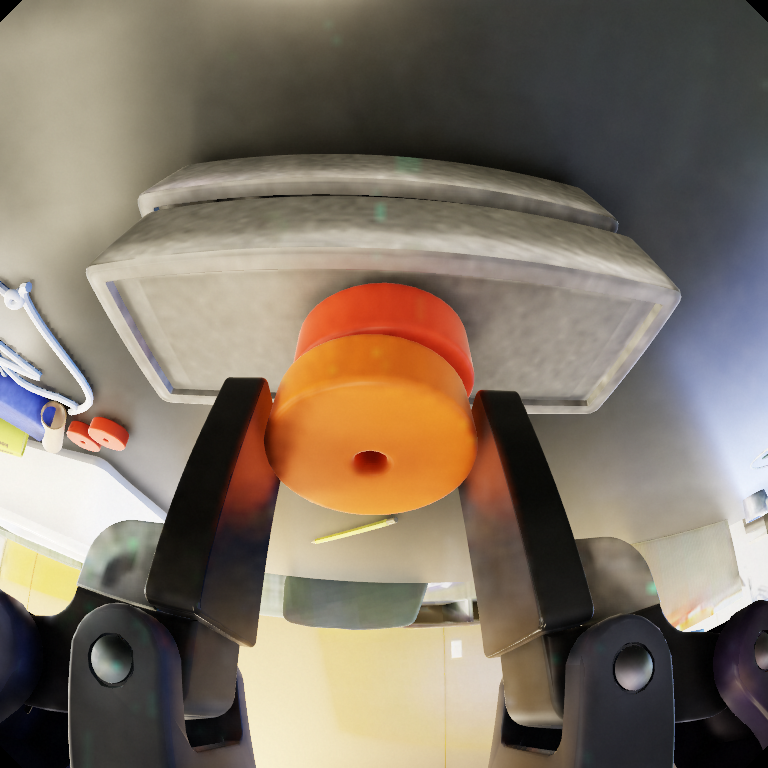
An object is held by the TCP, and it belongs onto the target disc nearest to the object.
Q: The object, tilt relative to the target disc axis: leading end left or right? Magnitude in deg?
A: 0 deg
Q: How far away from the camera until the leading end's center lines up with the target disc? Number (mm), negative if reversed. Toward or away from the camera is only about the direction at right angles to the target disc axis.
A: -0.3
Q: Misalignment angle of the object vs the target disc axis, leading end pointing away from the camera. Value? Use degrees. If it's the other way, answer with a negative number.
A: 13
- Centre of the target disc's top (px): (382, 394)
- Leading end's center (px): (371, 412)
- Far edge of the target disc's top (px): (380, 438)
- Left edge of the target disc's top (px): (291, 392)
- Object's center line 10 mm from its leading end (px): (370, 457)
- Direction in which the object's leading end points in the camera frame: [-0.01, -0.64, 0.77]
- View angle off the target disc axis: 55 deg
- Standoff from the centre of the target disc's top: 3.9 mm
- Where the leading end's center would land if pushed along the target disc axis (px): (372, 394)
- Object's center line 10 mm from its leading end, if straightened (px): (370, 464)
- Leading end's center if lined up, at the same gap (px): (382, 412)
